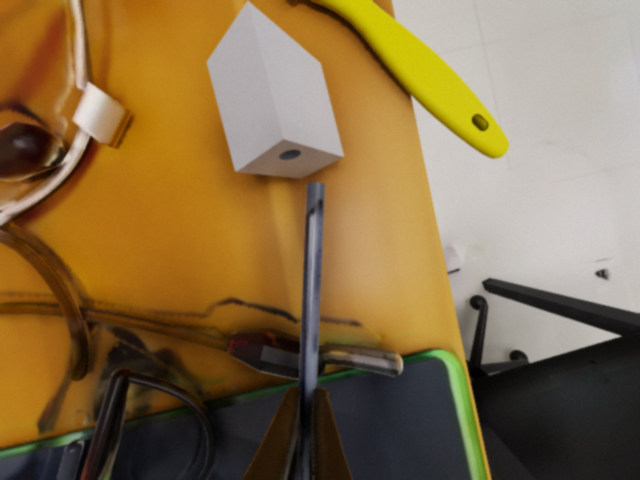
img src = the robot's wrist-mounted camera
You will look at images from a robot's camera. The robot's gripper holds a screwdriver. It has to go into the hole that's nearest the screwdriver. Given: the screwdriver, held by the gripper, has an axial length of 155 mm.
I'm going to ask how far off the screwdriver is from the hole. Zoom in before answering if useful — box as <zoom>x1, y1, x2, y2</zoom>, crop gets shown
<zoom>260, 130, 400, 270</zoom>
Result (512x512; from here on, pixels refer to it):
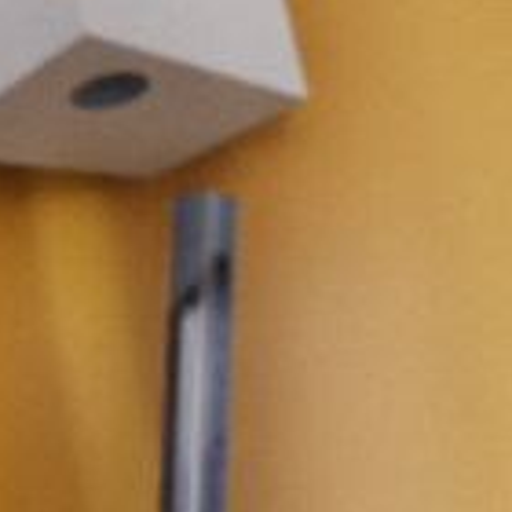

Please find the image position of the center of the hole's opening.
(109, 91)

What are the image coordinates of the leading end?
(203, 199)

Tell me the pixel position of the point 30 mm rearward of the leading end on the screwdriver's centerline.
(192, 486)

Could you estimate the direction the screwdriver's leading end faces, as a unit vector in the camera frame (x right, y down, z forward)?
[0.04, -1.00, -0.02]

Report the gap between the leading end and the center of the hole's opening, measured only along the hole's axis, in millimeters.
13.1 mm

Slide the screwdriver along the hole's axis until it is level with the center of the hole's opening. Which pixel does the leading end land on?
(172, 76)

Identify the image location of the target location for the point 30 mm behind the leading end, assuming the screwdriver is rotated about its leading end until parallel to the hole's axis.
(274, 477)

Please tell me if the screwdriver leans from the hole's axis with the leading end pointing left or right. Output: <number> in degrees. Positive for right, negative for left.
17

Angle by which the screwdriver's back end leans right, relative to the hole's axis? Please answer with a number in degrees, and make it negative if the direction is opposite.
-17
